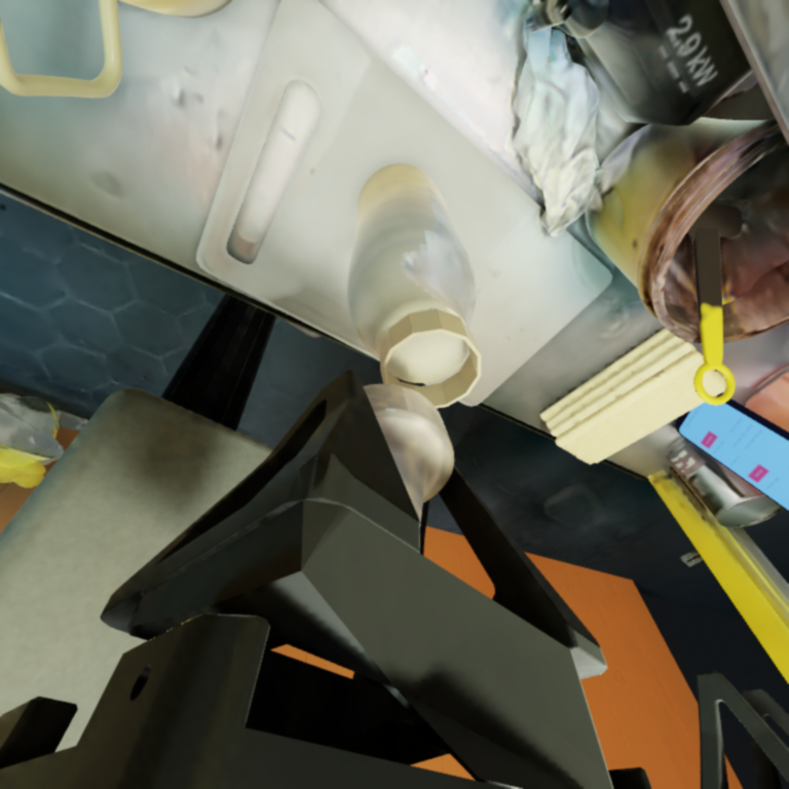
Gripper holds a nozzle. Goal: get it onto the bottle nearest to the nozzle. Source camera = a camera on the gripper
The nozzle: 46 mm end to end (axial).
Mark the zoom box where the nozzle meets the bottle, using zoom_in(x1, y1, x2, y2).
zoom_in(250, 210, 540, 500)
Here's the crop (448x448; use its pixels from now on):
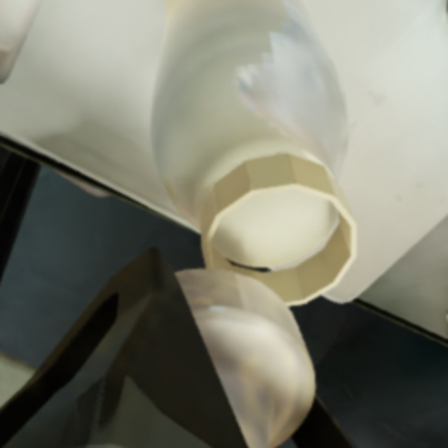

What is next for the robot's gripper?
Tilt the nozzle's back end 3° left and 9° away from the camera, pivoting on its leading end. Shift the nozzle 20.6 mm right and 7.0 mm toward the camera. Then guide it straight on.
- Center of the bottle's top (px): (280, 252)
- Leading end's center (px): (205, 346)
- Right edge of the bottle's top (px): (358, 242)
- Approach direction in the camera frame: [-0.06, -0.66, 0.75]
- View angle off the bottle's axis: 39°
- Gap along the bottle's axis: 22.2 mm
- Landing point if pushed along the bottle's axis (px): (202, 283)
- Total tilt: 10°
